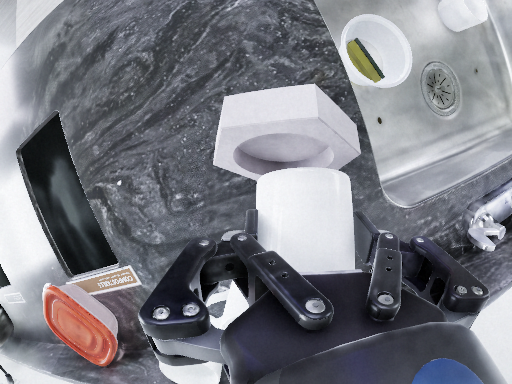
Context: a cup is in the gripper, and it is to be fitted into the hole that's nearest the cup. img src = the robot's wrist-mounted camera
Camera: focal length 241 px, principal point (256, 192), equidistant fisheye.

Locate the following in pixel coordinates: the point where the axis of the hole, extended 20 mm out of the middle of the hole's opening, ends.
(283, 186)
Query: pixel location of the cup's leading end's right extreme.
(347, 178)
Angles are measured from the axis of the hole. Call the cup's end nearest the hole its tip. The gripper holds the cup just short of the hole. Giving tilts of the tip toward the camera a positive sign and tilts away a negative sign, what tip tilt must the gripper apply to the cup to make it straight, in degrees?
-6°
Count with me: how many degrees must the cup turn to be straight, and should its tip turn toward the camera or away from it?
6 degrees, away from the camera.
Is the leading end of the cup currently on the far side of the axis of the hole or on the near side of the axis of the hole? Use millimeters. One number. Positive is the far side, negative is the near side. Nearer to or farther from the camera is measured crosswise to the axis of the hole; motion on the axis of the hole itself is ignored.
12
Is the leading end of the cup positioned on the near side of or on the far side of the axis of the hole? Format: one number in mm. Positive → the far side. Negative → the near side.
12
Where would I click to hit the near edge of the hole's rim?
(280, 133)
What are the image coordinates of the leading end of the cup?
(303, 179)
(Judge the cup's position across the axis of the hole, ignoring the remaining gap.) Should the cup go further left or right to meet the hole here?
left
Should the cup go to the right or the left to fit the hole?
It should go to the left.
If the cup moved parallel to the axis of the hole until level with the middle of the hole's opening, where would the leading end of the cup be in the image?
(302, 166)
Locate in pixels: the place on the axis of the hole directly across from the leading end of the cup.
(283, 173)
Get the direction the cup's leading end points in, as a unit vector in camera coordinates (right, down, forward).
[0.01, -0.98, 0.19]
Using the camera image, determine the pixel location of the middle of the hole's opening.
(283, 159)
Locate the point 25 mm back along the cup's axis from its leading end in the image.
(304, 214)
